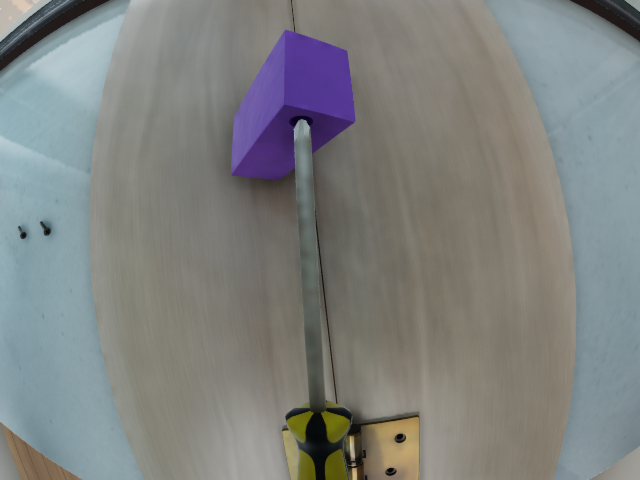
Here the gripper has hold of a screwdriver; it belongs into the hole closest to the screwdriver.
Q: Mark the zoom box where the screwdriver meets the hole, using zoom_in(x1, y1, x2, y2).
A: zoom_in(230, 30, 410, 210)
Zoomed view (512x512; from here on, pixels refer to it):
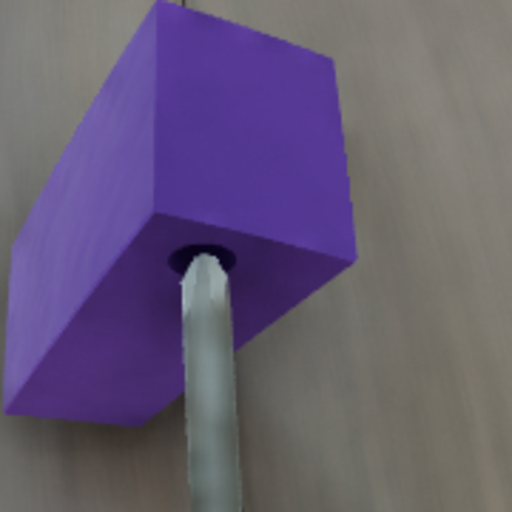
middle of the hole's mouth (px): (201, 261)
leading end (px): (204, 255)
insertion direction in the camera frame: [-0.05, -0.99, 0.12]
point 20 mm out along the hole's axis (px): (206, 416)
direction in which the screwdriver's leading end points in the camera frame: [-0.05, -1.00, 0.05]
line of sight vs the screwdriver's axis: 64°
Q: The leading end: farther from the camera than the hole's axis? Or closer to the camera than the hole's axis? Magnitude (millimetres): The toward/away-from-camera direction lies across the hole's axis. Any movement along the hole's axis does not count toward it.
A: 7.3 mm closer
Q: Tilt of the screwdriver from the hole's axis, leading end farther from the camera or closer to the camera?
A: closer
